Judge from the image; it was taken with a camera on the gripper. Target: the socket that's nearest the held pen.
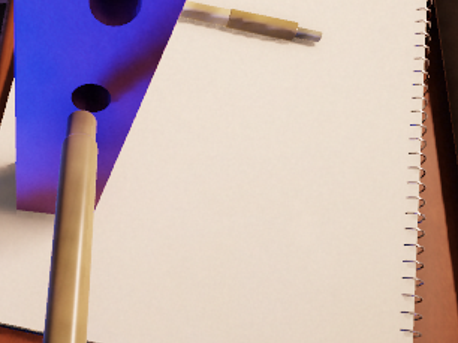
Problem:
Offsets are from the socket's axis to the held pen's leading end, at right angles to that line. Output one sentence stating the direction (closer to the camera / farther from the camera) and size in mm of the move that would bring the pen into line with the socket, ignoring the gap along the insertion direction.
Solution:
Move it 4.0 mm closer to the camera.

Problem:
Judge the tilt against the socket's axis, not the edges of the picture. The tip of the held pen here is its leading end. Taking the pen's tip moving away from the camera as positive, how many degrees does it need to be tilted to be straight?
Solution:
-7°

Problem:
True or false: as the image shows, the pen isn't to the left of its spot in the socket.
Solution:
False
